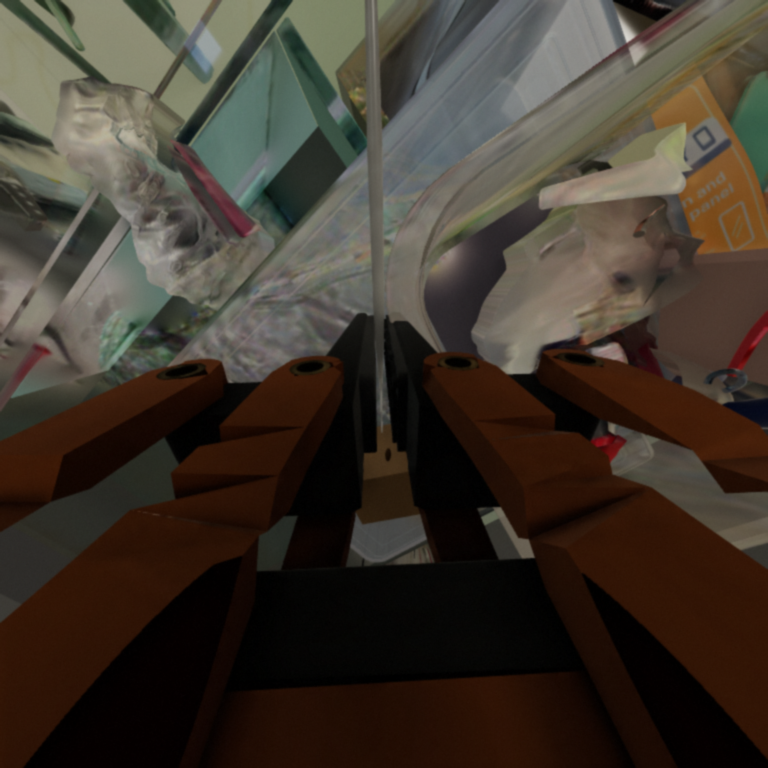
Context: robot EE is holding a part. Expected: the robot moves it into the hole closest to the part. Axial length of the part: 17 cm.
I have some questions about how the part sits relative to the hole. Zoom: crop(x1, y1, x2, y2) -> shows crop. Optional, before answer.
crop(330, 360, 430, 460)
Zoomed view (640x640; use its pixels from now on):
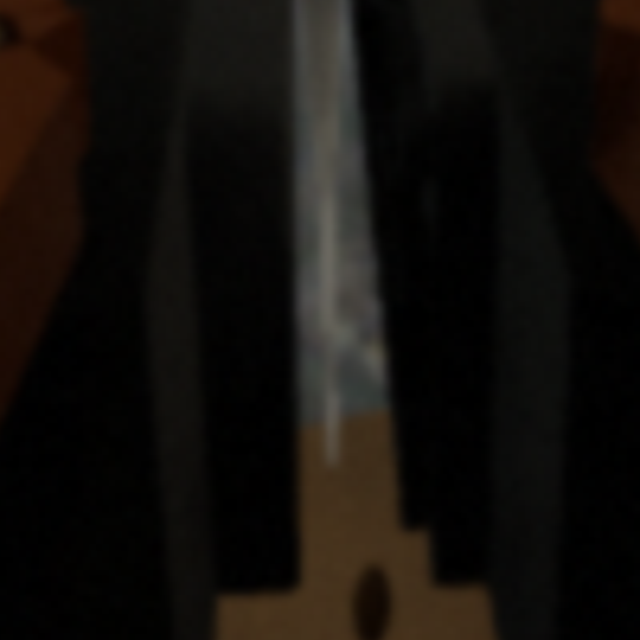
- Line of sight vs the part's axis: 44°
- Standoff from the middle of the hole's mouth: 15 mm
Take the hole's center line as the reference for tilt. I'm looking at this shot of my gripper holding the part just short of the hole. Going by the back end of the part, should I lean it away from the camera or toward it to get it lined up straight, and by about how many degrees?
Away from the camera, 4°
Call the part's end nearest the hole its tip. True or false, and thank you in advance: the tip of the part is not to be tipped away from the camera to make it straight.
True
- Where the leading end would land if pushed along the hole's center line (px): [370, 585]
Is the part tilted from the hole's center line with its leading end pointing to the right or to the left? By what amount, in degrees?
Left, 12°
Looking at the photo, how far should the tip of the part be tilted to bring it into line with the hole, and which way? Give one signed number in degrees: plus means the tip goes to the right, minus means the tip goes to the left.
12°
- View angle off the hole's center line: 41°
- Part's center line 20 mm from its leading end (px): [328, 291]
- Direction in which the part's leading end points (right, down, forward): [0.01, 0.82, 0.57]
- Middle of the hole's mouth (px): [371, 606]
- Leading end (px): [332, 470]
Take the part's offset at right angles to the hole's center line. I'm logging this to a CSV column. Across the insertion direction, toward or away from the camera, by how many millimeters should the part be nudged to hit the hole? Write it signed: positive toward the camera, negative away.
2
